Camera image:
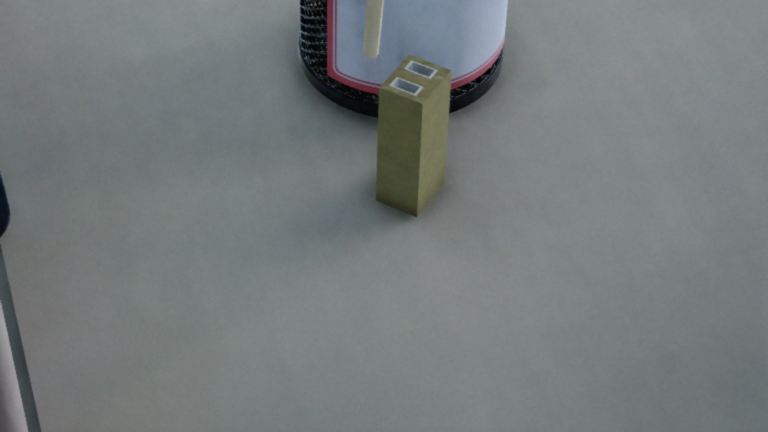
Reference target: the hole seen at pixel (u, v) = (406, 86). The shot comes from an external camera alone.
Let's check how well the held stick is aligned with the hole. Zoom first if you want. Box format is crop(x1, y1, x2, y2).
crop(270, 10, 460, 200)
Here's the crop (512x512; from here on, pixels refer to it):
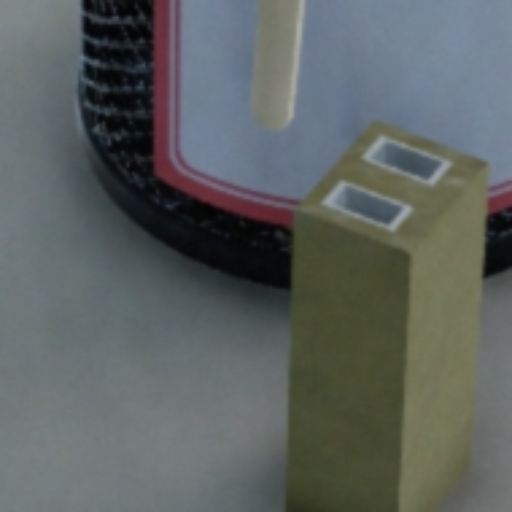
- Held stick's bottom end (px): (269, 128)
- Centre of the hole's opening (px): (367, 205)
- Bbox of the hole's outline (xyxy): [330, 185, 404, 226]
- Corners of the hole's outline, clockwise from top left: (346, 185), (404, 207), (388, 226), (330, 203)
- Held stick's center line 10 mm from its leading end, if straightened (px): (270, 67)
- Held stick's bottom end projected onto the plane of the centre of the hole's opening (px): (268, 179)
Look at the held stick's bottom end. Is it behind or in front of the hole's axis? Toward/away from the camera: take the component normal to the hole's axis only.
Behind
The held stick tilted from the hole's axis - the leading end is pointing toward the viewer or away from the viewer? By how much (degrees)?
7° toward
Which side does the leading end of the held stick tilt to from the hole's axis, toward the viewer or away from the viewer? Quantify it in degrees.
7° toward
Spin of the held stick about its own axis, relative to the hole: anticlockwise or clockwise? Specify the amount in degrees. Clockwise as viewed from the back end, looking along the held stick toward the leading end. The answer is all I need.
0°
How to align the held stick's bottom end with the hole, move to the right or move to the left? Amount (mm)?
13 mm right
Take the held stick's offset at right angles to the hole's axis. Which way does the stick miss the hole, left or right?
left
